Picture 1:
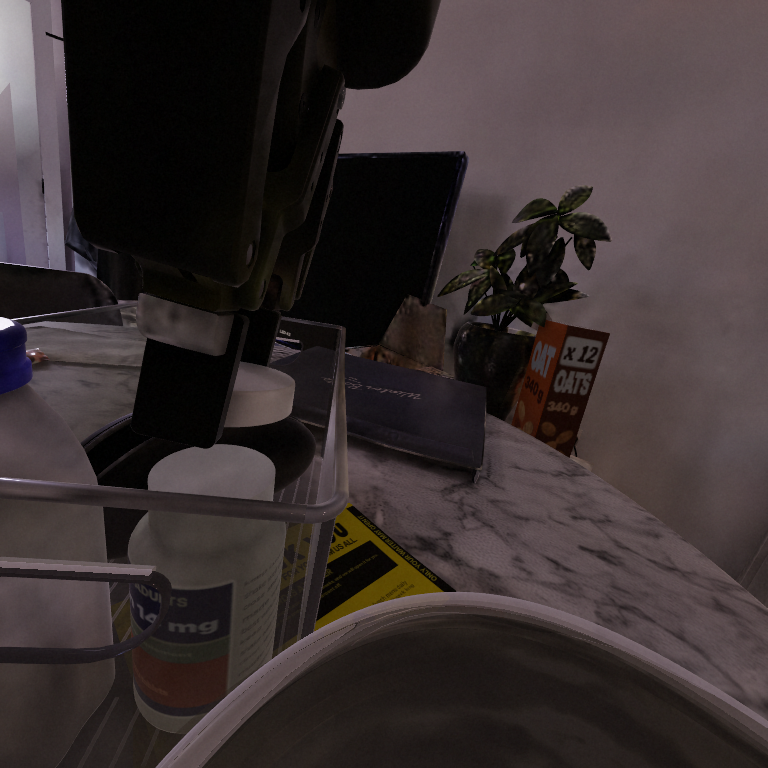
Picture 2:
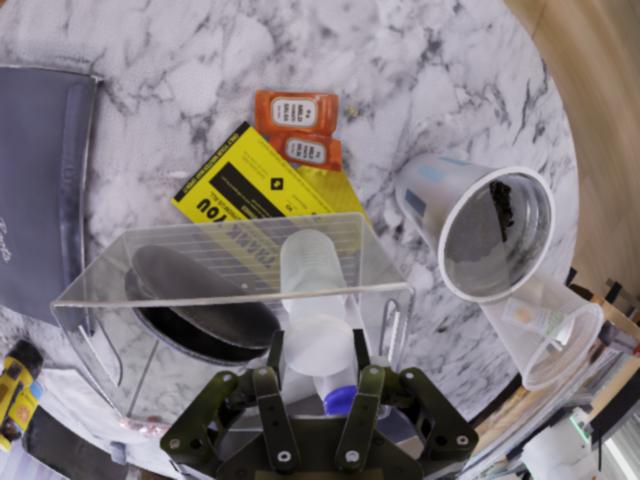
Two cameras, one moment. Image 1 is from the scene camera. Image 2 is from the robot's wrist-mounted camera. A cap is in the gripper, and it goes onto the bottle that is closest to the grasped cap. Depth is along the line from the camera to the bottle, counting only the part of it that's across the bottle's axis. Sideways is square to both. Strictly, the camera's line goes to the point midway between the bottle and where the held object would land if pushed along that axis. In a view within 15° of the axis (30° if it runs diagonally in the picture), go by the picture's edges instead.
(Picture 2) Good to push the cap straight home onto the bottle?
Not yet. Swing the cap's tail end 5 degrees to the right, pivoting on its leading end. Move the cap 2 mm to the right. Then guide it straight on.
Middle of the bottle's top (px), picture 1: (216, 470)
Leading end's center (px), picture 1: (221, 403)
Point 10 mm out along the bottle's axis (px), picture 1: (217, 445)
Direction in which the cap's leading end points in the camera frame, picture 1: [-0.19, 0.96, 0.19]
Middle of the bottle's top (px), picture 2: (317, 316)
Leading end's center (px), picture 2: (318, 341)
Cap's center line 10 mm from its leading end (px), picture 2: (319, 352)
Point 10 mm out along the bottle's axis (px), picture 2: (319, 325)
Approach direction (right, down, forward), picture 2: [-0.11, -0.43, 0.90]
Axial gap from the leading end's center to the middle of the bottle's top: 25 mm
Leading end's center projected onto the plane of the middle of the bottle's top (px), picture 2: (314, 317)
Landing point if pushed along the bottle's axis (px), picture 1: (217, 467)
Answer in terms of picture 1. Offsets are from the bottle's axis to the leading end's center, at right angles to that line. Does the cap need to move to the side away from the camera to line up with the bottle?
No
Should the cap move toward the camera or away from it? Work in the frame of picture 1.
toward
